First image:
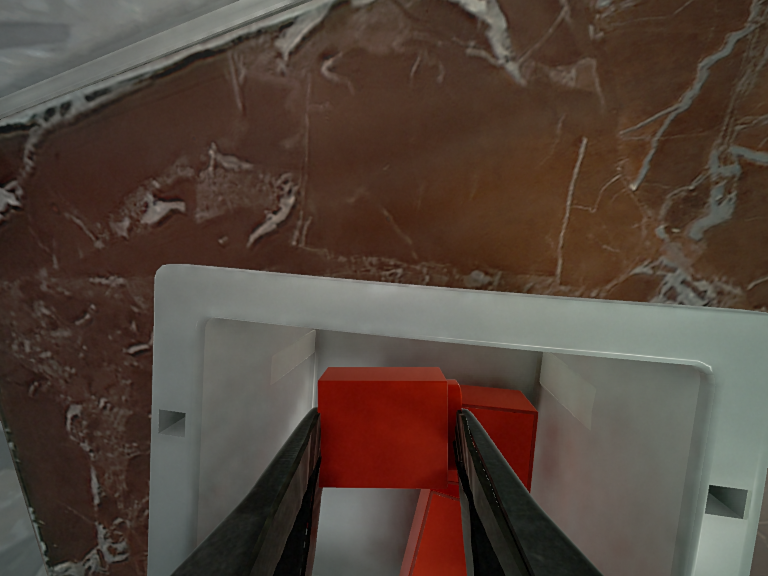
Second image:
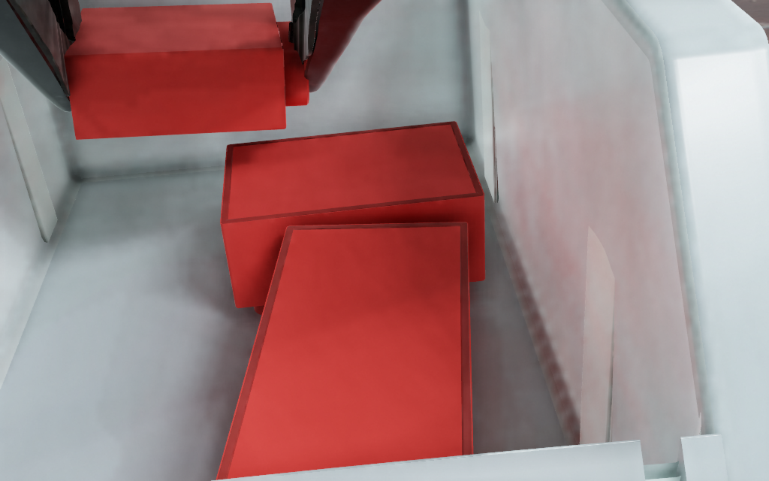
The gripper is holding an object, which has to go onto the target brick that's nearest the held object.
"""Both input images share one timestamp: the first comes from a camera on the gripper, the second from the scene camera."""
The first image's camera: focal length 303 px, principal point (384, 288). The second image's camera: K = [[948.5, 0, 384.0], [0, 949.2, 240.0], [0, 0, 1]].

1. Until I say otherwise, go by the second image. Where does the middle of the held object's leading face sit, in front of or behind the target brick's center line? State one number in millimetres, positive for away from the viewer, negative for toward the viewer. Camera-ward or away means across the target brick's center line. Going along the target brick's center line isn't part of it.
16.4

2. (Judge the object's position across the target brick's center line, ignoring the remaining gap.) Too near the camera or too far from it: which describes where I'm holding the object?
Too far from it.

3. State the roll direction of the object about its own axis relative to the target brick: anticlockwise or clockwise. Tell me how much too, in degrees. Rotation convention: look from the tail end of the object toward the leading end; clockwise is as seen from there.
4° anticlockwise

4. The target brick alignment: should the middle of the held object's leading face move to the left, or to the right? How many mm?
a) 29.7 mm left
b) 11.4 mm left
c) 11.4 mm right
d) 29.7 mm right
d

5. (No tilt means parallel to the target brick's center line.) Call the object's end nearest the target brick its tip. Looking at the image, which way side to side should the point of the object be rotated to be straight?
Right

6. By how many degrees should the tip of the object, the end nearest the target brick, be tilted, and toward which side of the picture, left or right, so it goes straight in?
5° to the right

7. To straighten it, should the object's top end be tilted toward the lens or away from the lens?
Toward the lens, 3 degrees.

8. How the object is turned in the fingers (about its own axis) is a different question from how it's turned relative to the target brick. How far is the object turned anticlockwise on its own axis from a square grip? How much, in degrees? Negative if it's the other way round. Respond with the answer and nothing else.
-1

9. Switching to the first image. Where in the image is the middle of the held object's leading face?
(383, 412)

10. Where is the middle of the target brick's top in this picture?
(466, 446)

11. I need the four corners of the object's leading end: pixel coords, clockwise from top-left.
(328, 366), (439, 366), (439, 459), (329, 457)

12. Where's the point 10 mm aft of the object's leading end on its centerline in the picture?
(383, 426)

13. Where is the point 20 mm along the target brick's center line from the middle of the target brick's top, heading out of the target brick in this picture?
(477, 484)

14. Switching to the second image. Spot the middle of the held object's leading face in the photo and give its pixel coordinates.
(184, 105)

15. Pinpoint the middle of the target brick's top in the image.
(347, 167)

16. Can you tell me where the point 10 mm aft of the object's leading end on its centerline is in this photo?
(179, 56)

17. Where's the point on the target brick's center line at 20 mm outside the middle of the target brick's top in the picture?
(338, 71)

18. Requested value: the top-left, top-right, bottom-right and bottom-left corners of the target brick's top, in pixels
(225, 143), (456, 119), (486, 195), (218, 224)

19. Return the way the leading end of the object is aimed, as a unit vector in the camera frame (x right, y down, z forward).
[-0.01, 0.88, 0.48]

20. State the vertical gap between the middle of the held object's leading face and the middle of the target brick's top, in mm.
10.3

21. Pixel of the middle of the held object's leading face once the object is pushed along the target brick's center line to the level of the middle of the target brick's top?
(193, 150)

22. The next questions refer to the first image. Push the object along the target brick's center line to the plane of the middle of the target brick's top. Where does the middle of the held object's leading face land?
(386, 399)
